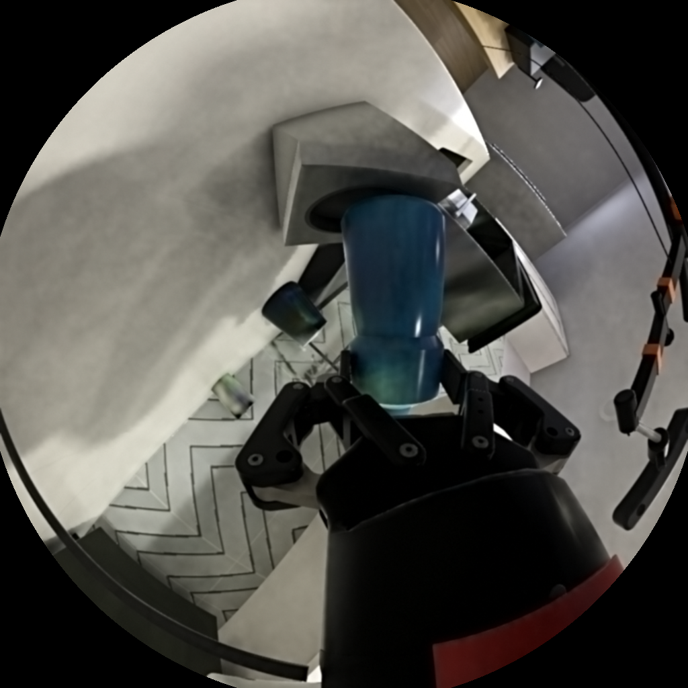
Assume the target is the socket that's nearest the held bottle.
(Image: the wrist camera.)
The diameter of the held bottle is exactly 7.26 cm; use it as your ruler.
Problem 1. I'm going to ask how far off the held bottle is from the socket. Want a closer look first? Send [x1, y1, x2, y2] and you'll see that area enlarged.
[210, 160, 560, 510]
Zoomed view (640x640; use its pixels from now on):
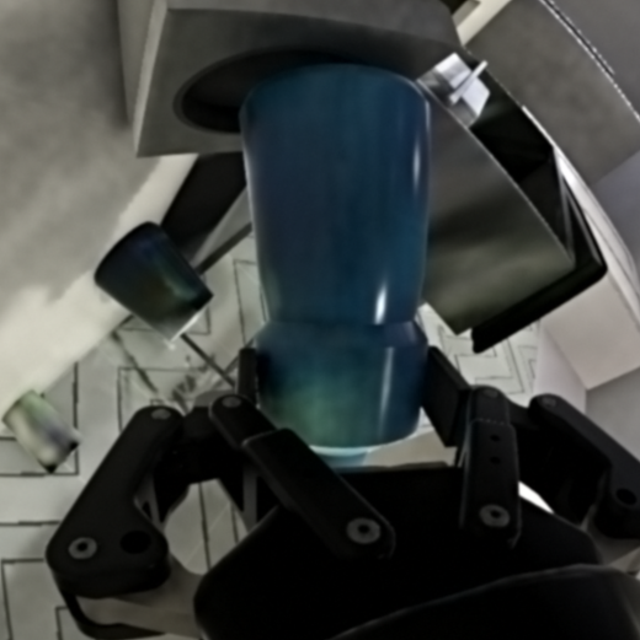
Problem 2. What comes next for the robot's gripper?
Tilt the held bottle's back end 8° right, pivoting on its leading end. Shift the held bottle 22 mm left. Then guide it straight in.
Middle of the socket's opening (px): (275, 98)
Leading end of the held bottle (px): (334, 102)
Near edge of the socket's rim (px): (258, 53)
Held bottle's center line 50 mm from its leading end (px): (340, 228)
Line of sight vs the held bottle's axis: 67°
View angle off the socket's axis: 65°
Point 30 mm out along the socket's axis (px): (288, 168)
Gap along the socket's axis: 7 mm
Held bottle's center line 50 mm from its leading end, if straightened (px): (358, 227)
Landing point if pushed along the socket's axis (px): (331, 88)
